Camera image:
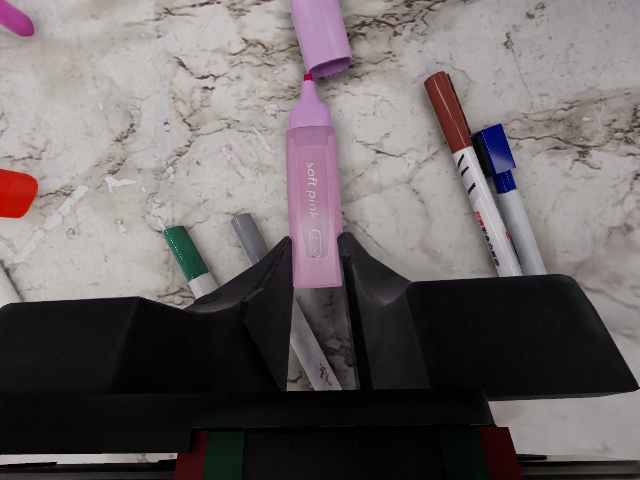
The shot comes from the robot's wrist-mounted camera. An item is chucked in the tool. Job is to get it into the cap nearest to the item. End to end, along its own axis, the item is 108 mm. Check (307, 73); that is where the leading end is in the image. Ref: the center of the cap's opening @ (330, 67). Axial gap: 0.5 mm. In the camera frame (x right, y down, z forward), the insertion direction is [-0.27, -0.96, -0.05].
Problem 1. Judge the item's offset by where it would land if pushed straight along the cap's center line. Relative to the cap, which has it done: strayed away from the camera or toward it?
toward
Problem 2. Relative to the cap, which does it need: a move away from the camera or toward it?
away
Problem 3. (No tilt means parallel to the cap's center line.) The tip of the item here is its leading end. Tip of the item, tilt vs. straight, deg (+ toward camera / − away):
-9°
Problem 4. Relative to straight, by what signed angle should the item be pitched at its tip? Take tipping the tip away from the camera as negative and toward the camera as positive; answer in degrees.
+9°
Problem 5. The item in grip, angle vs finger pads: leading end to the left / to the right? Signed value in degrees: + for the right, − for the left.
0
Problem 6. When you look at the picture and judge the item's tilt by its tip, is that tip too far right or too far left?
The tip is too far right.
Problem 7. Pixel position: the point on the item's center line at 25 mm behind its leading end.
(310, 120)
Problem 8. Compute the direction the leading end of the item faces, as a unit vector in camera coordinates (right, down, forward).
[-0.05, -1.00, 0.08]
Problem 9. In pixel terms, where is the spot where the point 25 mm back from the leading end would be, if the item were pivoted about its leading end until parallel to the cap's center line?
(320, 121)
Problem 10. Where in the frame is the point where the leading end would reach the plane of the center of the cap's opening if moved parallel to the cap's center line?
(307, 72)
